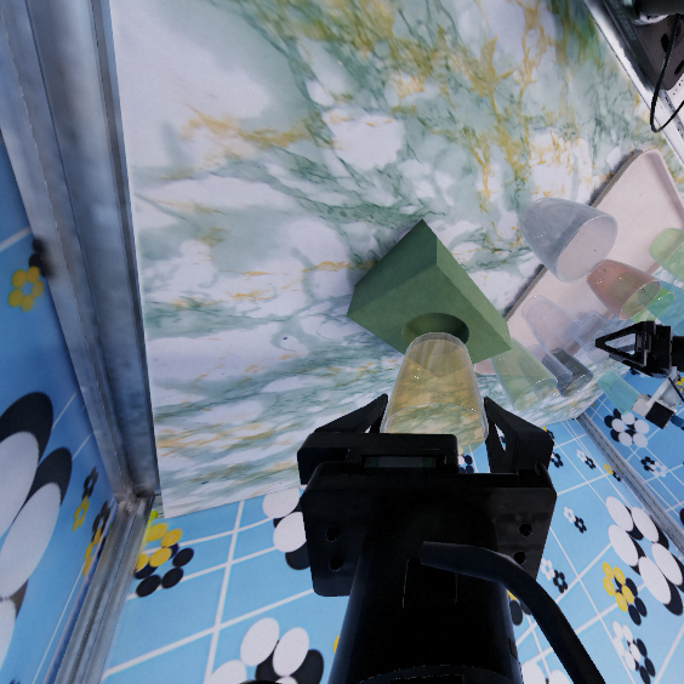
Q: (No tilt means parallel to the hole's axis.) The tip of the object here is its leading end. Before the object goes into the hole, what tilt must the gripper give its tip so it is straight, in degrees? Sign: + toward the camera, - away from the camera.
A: +11°

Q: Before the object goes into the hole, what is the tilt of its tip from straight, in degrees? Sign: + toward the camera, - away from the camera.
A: -11°

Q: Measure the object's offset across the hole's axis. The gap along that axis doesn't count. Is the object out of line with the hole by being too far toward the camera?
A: Yes

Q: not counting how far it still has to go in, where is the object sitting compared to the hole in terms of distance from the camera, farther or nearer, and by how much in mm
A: nearer, 3.5 mm

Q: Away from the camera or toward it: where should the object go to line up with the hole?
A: Away from it
